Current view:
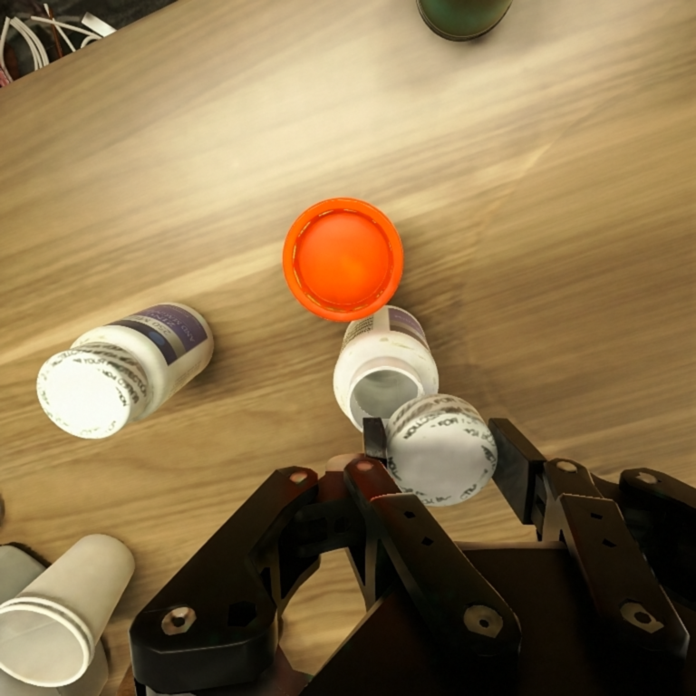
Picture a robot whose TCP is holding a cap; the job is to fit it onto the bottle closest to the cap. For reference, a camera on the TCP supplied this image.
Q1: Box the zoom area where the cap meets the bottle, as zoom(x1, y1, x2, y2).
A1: zoom(280, 220, 600, 540)
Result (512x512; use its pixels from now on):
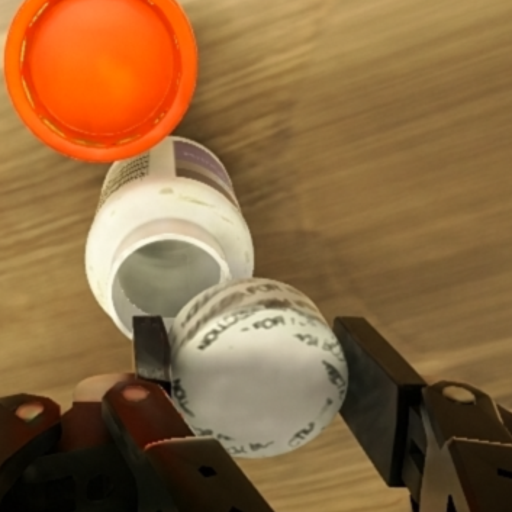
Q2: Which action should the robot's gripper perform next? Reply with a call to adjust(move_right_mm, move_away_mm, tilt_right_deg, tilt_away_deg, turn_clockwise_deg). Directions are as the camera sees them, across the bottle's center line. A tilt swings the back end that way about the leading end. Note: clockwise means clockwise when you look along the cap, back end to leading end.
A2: adjust(-16.2, -14.8, -3, -4, 0)
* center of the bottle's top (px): (169, 294)
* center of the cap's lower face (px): (245, 346)
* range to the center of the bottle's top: 16.6 cm
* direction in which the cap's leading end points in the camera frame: [0.00, -0.35, 0.94]
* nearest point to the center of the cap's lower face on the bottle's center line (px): (169, 299)
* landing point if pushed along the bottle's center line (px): (244, 340)
